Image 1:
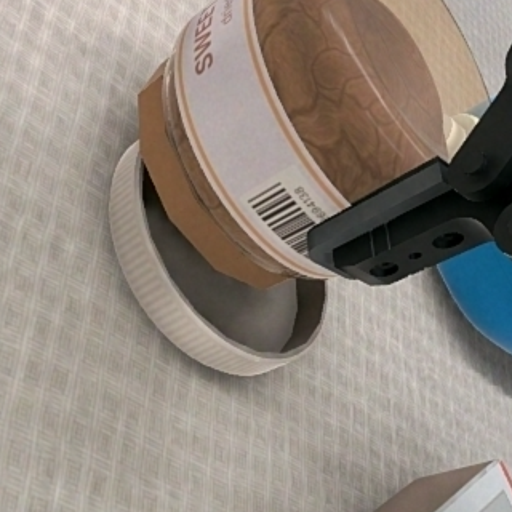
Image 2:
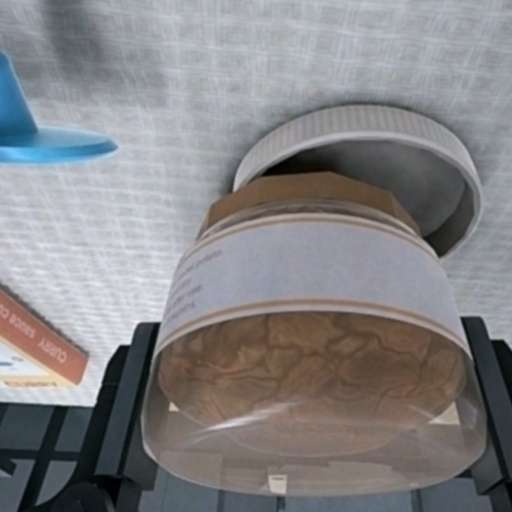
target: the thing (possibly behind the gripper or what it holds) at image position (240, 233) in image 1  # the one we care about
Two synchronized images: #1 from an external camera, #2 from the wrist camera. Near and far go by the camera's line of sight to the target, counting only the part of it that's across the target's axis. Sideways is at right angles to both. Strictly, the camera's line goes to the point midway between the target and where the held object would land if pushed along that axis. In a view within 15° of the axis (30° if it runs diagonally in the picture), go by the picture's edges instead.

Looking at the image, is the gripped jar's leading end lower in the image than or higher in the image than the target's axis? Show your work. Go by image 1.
Leading end at (230, 173), target at (240, 233)
Gap along the axis ≈ 4.5 mm
Pushed straight in, it lands at (219, 180)
Its miss has a component of 56.2 px up in the image
Scale that way ≈ 3.28 px/mm
Offset = 56.2 / 3.28 = 17.1 mm
Answer: Higher
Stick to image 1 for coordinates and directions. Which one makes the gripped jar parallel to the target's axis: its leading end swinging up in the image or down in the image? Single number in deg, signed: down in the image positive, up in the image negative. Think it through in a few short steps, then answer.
Leading end at (230, 173)
50 mm back along its center line: (375, 80)
If it were straight, that would be at (369, 74)
The difference has a component of 7.4 px down in the image
At about 3.92 px/mm, that's 7.4 / 3.92 = 1.9 mm
Its back end leans asin(1.9 / 50) = 2° that way, so its leading end points up in the image
Answer: +2
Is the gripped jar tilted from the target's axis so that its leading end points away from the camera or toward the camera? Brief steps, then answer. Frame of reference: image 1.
Leading end at (230, 173)
50 mm back along its center line: (375, 80)
If it were straight, that would be at (369, 74)
The difference has a component of 2.1 px away from the camera
At about 1.6 px/mm, that's 2.1 / 1.6 = 1.3 mm
Its back end leans asin(1.3 / 50) = 1° that way, so its leading end points toward the camera
Answer: Toward
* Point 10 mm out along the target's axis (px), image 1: (265, 218)
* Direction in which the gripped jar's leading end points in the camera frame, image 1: [-0.62, 0.31, 0.72]
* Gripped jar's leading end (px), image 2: (306, 251)
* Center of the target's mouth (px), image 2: (353, 225)
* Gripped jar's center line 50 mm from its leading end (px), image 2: (309, 408)
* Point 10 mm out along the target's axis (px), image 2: (356, 250)
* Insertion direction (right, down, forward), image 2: [0.02, -0.73, 0.68]
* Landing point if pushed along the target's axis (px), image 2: (306, 240)
